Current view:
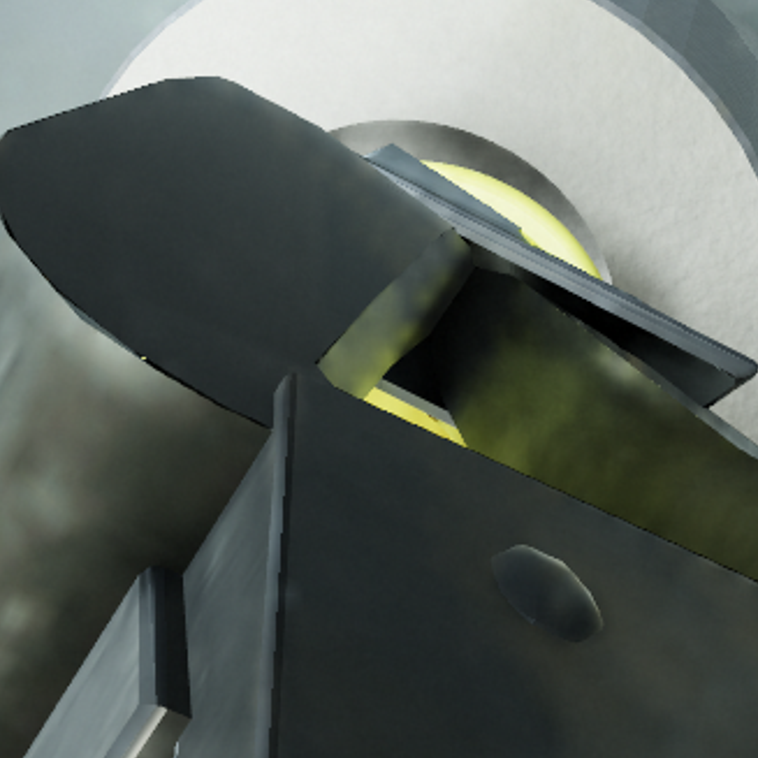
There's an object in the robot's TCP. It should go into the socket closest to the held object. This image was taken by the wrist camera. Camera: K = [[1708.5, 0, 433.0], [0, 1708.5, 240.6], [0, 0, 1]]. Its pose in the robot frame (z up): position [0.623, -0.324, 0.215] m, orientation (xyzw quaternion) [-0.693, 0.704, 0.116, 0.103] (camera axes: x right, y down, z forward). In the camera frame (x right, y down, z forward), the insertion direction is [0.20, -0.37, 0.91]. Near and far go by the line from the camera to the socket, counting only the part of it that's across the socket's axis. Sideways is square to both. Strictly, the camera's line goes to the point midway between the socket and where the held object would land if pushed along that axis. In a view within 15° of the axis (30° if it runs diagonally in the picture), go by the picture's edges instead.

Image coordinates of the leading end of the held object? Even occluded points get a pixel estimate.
[421, 358]

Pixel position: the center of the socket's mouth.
[411, 315]

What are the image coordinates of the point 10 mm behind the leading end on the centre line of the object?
[393, 402]

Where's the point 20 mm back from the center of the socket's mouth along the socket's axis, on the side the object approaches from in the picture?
[356, 421]

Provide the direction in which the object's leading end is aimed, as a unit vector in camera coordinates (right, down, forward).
[0.21, -0.28, 0.94]

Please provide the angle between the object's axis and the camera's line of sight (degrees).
24 degrees

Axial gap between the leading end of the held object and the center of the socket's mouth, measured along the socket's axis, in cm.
0.92 cm

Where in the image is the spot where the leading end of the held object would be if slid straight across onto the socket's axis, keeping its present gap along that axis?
[387, 360]

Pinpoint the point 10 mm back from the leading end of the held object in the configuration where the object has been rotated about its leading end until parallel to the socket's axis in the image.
[394, 414]

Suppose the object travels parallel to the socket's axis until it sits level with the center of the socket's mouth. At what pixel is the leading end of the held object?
[443, 313]

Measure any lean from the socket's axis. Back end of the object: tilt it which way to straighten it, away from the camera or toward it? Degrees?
Away from the camera, 5°

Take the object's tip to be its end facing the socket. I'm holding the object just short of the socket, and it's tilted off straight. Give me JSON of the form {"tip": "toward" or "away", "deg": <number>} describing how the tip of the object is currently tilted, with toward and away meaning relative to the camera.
{"tip": "away", "deg": 5}

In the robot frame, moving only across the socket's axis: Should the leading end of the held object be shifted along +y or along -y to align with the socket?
+y

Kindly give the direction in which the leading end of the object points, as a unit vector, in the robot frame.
[0.26, 0.08, -0.96]

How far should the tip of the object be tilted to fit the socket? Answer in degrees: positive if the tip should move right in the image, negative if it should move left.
-3°

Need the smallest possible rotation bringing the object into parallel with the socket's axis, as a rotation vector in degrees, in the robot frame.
[0, -6, -1]

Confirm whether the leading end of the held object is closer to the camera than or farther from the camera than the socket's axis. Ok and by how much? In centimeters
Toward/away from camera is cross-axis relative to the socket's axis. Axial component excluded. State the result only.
Closer, 0.16 cm

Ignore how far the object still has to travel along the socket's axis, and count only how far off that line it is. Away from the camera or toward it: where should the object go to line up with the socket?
Away from it

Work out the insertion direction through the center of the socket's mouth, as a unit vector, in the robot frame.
[0.36, 0.08, -0.93]
